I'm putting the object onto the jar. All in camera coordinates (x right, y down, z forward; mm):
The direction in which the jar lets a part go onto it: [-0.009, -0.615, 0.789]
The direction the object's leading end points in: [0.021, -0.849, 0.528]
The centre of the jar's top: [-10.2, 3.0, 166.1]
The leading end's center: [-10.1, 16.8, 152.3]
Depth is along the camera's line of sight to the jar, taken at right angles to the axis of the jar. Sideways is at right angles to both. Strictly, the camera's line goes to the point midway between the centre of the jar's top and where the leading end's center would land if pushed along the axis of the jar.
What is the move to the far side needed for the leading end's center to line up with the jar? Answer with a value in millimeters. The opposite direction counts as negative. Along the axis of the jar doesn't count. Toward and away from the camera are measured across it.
-2.4
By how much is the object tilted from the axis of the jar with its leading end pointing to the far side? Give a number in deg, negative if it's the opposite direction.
-20.3
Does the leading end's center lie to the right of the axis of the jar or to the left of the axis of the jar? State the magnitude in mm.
0.1 mm right
